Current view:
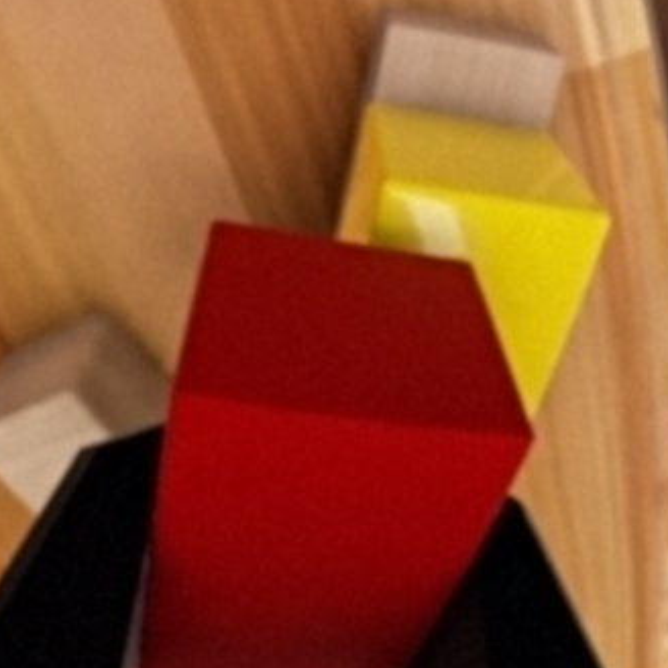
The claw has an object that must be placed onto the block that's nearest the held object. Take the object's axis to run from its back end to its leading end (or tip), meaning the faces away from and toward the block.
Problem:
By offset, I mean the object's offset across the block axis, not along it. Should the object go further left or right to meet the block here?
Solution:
right
